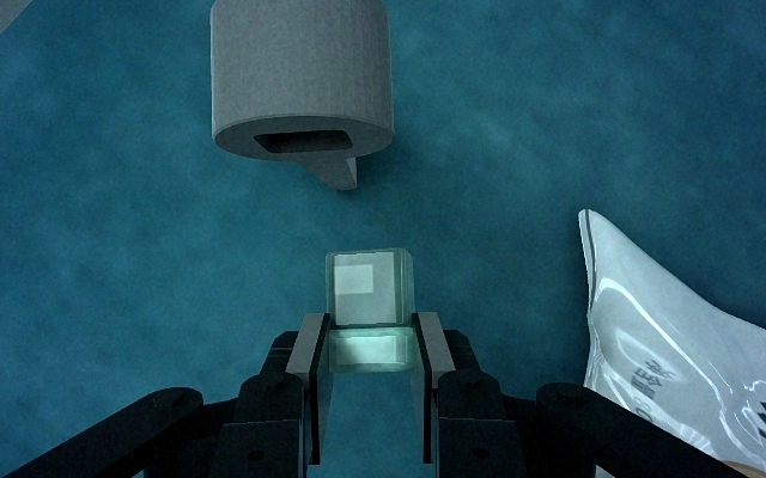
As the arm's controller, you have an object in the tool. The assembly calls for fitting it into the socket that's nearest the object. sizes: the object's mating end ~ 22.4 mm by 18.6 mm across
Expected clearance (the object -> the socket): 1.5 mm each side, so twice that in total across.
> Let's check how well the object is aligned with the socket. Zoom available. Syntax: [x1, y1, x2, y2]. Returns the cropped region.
[150, 80, 480, 410]
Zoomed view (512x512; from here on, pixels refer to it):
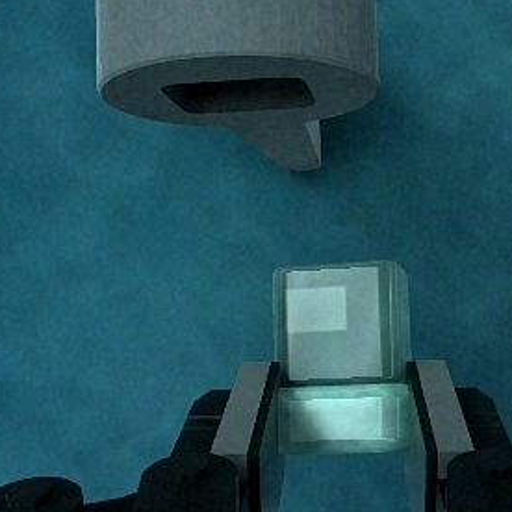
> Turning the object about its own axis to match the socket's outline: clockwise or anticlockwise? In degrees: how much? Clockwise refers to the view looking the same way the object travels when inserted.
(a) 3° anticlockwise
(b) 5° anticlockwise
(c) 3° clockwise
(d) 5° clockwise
d
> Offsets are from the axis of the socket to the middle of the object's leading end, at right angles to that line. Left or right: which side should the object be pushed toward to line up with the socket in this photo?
left
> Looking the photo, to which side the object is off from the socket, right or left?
Right
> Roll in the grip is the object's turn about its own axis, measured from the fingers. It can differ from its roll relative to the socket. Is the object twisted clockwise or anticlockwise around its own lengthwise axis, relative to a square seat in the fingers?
anticlockwise
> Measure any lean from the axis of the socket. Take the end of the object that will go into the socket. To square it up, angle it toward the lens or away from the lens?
Toward the lens
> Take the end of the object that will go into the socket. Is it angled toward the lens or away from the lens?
Away from the lens
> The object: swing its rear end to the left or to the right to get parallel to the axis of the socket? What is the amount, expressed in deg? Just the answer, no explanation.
right, 1°
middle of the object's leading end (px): [342, 270]
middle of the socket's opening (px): [241, 96]
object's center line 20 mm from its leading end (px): [345, 381]
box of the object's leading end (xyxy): [268, 257, 409, 281]
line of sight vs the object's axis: 81°
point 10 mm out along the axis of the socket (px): [243, 151]
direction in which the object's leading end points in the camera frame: [-0.04, -0.98, 0.19]
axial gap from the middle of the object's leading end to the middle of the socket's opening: 32 mm
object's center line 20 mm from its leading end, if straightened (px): [346, 381]
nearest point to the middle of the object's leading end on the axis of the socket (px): [247, 273]
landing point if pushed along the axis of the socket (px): [334, 97]
